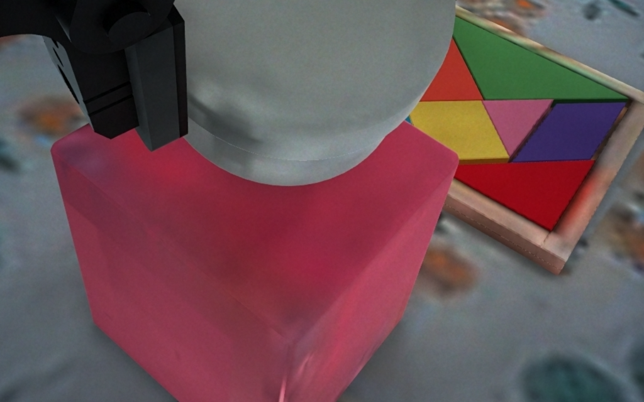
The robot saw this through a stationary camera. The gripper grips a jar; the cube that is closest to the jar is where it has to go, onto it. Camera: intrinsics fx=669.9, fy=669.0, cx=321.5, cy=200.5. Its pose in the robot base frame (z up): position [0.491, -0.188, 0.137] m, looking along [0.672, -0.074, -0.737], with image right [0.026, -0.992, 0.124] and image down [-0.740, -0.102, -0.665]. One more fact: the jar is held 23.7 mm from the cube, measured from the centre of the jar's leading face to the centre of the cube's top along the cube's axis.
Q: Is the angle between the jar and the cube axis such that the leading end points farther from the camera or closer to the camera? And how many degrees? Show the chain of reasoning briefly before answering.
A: If it were straight, the jar would be seen about 53° from end-on
It's seen about 31° from end-on
Its tail end leans 53 - 31 = 22° closer to the camera, so its leading end points farther from the camera
=> farther, 22°
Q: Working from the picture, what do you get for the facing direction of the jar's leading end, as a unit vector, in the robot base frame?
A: [0.38, 0.06, -0.92]
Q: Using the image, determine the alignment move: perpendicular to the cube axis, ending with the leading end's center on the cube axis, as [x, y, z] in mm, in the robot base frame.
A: [0.0, 0.4, 0.0]
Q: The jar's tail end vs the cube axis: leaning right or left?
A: right
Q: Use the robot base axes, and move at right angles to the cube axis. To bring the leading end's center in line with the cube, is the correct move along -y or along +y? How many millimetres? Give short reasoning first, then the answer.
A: Move right ≈ -0.4 mm, along [0.01, -1.00, 0.00]
Move farther from the camera ≈ 0.0 mm, along [1.00, 0.01, 0.00]
y: -0.4 × -1.0 + 0.0 × 0.01 = 0.4 mm
=> +y, 0.4 mm
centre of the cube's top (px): [269, 151]
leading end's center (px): [279, 67]
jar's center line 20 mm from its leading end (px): [291, 9]
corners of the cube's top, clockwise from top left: [40, 142], [256, 25], [478, 158], [289, 344]
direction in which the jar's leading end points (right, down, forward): [-0.16, 0.32, 0.93]
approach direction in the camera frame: [-0.12, 0.66, 0.74]
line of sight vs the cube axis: 46°
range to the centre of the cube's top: 15.5 cm
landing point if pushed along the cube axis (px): [271, 151]
